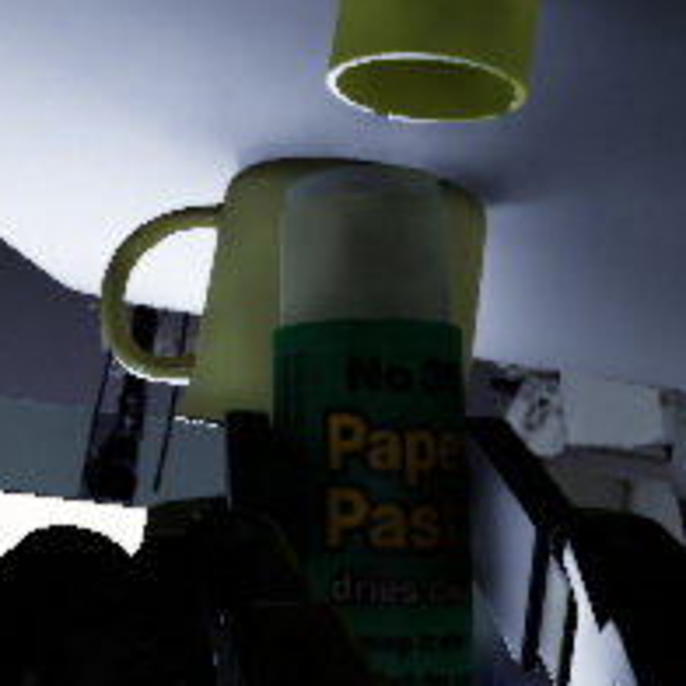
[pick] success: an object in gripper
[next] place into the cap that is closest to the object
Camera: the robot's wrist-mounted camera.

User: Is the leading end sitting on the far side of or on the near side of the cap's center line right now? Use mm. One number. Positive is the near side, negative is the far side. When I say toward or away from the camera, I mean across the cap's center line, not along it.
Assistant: -9
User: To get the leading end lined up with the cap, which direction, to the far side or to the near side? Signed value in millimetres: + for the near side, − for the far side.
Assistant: 9
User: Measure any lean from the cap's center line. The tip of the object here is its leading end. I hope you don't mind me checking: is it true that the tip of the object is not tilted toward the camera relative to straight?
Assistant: Yes
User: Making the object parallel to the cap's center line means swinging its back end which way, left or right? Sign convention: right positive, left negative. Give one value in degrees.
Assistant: -9.6
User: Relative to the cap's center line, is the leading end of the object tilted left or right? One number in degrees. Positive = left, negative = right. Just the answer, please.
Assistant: 9.6
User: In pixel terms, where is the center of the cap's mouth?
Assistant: [423, 91]
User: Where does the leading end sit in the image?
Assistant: [361, 185]
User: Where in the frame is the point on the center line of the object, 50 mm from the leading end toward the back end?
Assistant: [368, 492]
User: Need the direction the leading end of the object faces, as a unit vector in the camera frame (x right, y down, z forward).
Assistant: [0.02, -0.98, 0.18]
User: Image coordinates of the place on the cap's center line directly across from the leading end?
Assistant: [411, 177]
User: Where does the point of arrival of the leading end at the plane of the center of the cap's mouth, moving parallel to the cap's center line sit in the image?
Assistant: [374, 104]
